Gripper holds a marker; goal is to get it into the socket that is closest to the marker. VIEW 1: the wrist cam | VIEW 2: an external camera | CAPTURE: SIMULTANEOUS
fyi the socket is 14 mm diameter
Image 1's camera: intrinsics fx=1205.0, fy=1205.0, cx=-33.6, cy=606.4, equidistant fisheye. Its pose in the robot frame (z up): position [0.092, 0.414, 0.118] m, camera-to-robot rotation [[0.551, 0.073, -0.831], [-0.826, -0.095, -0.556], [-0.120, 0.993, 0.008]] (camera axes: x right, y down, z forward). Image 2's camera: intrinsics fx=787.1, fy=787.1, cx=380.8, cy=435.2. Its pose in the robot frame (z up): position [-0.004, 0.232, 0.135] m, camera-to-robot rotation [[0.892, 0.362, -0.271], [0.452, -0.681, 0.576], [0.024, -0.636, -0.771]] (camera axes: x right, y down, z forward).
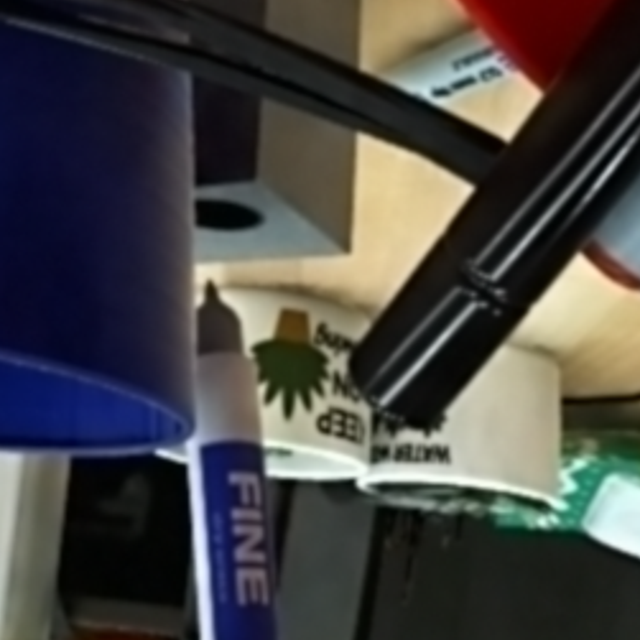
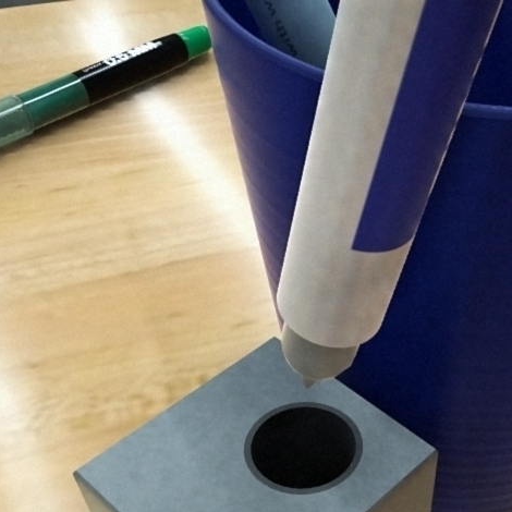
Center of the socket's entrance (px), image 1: [216, 215]
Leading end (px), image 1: [209, 279]
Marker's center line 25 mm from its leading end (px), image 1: [223, 429]
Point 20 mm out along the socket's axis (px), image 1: [206, 335]
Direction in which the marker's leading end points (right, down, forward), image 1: [-0.02, -0.98, 0.20]
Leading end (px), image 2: [307, 385]
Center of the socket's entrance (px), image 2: [303, 446]
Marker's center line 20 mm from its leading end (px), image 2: [340, 272]
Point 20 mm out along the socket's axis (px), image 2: [294, 335]
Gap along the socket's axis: 11.2 mm
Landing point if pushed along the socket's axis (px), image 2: [311, 443]
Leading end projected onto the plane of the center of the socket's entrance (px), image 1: [215, 213]
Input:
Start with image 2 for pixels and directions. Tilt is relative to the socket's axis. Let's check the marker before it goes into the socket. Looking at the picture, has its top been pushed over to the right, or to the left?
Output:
Right
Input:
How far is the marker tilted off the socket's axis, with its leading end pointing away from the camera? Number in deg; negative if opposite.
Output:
7.9
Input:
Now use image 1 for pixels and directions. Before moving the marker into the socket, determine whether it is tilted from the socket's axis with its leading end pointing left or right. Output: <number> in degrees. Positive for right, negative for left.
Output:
-9.7
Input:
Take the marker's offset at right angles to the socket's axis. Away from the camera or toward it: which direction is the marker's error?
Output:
Toward the camera.
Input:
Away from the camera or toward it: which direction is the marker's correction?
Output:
Away from the camera.
